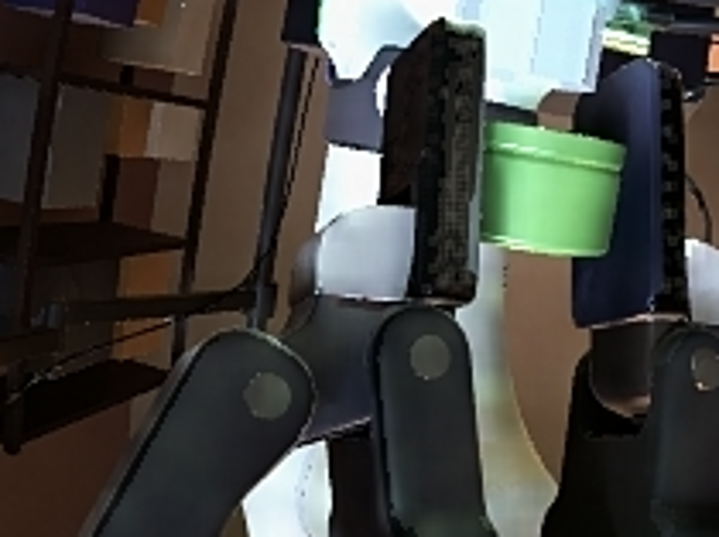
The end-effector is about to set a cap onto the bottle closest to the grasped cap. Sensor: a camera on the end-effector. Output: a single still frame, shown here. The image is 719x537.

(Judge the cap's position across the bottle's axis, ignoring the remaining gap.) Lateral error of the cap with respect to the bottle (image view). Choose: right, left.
Right
